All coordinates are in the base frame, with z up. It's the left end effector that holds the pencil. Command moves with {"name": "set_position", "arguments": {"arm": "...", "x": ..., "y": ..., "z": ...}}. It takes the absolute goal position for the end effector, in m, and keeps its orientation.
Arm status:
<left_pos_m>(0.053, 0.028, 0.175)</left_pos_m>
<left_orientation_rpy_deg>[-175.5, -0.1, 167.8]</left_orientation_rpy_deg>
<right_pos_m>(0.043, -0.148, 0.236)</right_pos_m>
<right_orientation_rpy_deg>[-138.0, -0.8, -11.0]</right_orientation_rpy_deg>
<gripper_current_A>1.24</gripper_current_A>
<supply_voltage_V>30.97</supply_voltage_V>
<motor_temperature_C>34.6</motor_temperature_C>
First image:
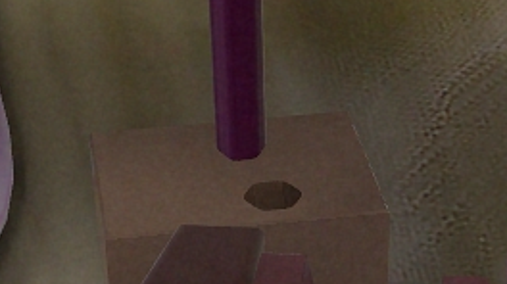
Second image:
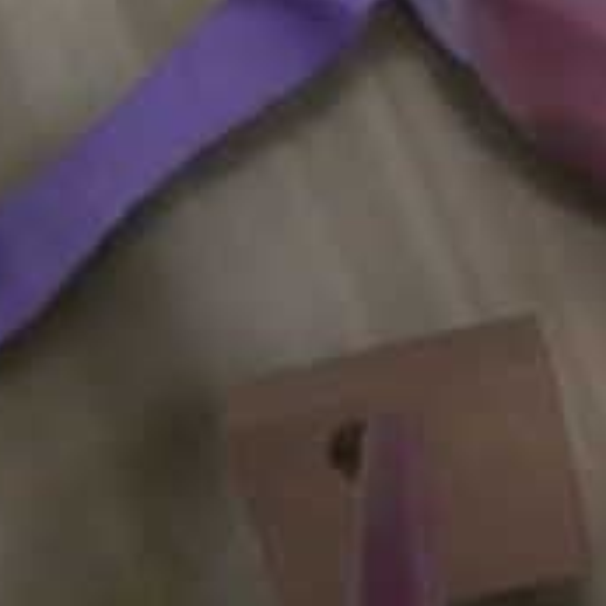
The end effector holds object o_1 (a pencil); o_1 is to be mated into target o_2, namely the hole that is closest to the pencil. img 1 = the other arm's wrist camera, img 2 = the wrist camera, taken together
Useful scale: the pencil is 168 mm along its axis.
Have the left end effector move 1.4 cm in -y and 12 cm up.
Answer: {"name": "set_position", "arguments": {"arm": "left", "x": 0.053, "y": 0.014, "z": 0.295}}
